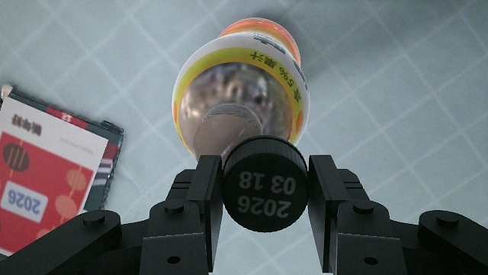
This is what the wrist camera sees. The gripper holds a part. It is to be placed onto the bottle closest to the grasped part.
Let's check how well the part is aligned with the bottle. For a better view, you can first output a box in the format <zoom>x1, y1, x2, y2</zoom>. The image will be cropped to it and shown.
<zoom>170, 55, 390, 275</zoom>
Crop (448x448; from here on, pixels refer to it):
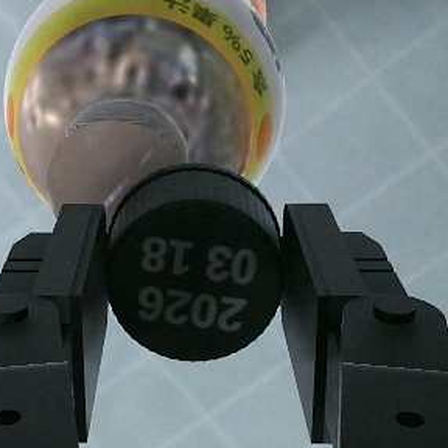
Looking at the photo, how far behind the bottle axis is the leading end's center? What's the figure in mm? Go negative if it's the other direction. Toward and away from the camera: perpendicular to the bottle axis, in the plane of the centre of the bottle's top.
5.1
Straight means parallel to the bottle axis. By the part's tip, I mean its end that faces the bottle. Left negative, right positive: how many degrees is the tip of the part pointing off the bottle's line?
-3°
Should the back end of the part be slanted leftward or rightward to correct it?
It should be slanted leftward.
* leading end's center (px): (193, 244)
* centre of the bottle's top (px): (114, 188)
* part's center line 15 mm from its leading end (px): (194, 280)
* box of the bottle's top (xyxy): [45, 122, 183, 252]
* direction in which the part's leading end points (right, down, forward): [0.03, -0.31, 0.95]
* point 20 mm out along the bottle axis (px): (100, 229)
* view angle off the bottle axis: 20 degrees
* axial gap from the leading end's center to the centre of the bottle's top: 6.1 mm
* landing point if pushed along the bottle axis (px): (194, 231)
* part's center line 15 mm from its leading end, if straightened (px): (190, 280)
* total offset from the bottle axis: 16.6 mm
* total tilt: 3 degrees
